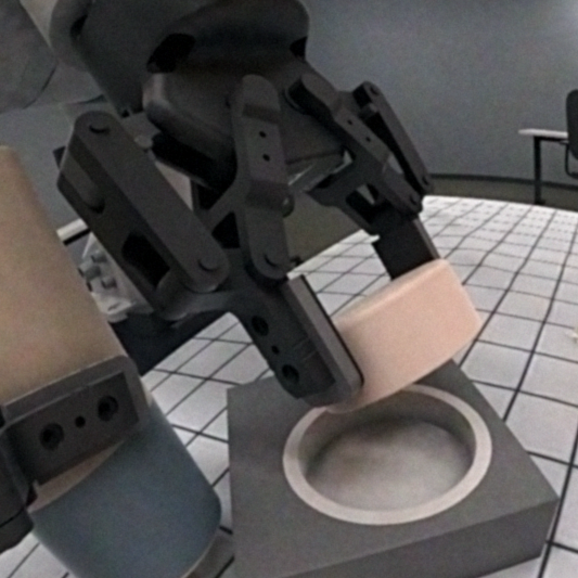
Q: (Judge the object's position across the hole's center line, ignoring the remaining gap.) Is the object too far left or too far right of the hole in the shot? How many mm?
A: Right, 9 mm

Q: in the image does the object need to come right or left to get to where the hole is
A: left

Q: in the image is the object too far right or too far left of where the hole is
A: too far right

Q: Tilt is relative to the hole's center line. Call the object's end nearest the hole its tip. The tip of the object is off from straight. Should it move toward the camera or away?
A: away

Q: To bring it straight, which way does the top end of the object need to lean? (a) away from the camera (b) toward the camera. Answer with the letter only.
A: b

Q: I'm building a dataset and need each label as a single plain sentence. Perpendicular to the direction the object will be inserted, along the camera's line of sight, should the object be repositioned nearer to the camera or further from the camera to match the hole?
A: It should be repositioned nearer to the camera.

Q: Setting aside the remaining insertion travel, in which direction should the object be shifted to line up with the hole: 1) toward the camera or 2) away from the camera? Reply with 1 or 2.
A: 1

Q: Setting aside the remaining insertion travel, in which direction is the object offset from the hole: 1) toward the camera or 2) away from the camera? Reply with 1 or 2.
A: 2

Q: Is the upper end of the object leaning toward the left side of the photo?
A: Yes

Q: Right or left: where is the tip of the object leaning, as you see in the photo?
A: right

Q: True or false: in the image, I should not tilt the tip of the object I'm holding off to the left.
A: False
